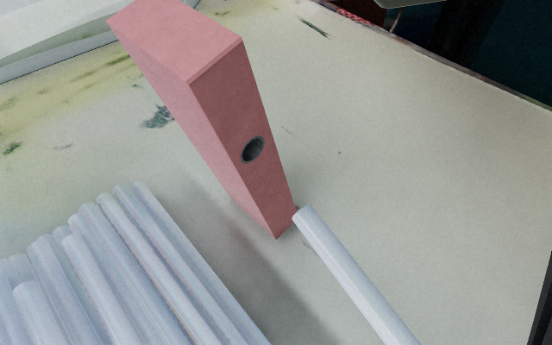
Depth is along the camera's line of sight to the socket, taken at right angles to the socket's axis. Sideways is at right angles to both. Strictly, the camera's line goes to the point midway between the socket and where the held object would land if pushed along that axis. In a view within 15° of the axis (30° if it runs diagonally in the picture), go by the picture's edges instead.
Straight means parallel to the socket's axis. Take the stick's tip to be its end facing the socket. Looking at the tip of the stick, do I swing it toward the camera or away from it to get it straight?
Away
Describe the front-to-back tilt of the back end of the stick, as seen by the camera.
Leaning away from the camera
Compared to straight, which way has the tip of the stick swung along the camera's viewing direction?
Toward the camera
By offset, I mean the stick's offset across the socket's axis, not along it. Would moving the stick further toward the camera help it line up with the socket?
Yes
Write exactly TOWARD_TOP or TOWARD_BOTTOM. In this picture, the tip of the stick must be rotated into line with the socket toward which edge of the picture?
TOWARD_BOTTOM
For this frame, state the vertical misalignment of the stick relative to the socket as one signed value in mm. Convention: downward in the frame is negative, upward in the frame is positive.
-5.4 mm
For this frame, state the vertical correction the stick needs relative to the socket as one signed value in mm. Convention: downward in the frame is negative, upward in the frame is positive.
+5.4 mm
